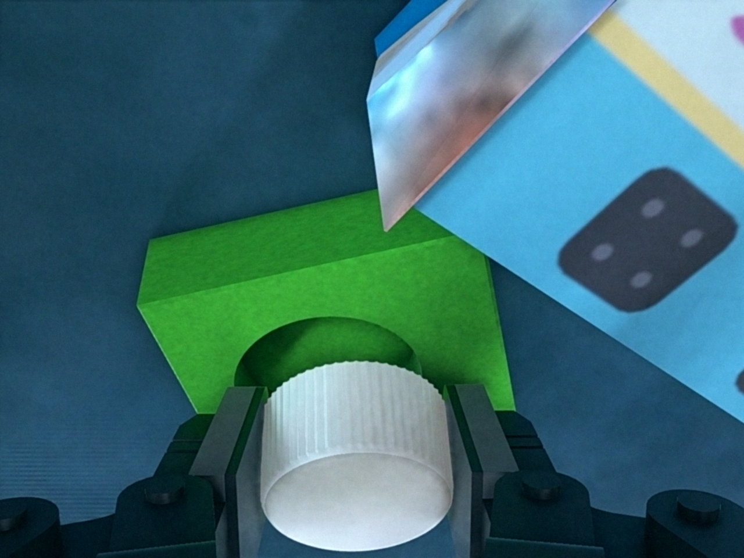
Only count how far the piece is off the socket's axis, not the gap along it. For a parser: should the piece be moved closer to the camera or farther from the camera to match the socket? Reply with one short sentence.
It should be moved closer to the camera.

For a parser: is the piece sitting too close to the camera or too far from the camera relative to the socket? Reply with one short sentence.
It is too far from the camera.

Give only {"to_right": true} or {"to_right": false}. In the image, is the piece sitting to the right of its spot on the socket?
{"to_right": true}

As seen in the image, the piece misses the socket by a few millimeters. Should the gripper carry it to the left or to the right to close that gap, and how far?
To the left, 4.2 mm

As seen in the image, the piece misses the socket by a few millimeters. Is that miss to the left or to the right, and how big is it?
To the right, 4.2 mm

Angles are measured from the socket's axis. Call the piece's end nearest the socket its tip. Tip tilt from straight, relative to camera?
4° toward the camera.

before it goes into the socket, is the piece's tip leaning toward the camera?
yes
